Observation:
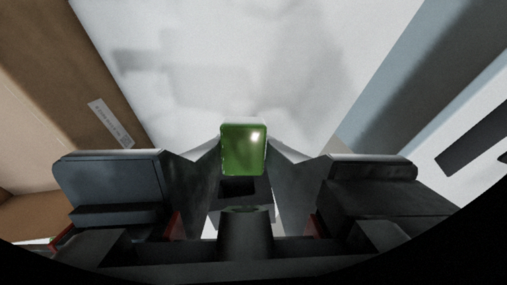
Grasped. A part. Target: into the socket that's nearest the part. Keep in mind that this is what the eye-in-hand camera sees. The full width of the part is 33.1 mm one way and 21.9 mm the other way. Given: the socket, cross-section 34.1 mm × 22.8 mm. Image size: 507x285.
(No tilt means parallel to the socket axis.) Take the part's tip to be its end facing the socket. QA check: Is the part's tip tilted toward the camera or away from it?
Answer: The tip is tilted 6° toward the camera.

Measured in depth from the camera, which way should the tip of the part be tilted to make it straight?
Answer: Away from the camera

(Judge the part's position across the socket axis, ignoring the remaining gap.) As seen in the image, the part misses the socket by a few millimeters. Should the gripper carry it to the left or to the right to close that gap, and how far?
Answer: To the left, 9 mm

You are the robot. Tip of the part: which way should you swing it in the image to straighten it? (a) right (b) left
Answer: a

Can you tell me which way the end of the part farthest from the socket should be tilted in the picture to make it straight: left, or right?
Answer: Left

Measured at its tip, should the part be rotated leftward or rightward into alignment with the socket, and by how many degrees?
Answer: Rightward, 11°
